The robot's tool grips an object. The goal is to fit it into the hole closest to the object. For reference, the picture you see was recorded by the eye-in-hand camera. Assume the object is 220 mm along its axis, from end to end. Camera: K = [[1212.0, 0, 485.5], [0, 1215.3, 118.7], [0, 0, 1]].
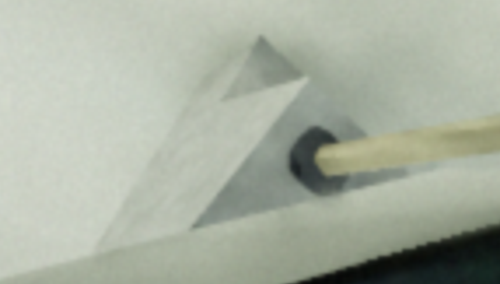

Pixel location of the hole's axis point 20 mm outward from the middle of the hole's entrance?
[378, 153]
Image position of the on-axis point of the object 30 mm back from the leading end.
[463, 139]
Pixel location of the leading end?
[326, 160]
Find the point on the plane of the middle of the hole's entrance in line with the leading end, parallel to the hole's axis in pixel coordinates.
[320, 161]
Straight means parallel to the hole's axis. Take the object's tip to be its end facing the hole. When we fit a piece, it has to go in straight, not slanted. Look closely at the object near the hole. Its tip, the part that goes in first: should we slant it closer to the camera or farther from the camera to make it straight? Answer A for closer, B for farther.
B
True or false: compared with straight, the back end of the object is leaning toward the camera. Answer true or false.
false
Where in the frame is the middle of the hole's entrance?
[321, 161]
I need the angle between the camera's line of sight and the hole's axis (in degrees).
26°
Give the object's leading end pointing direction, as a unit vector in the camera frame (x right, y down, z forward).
[-0.76, 0.13, 0.63]
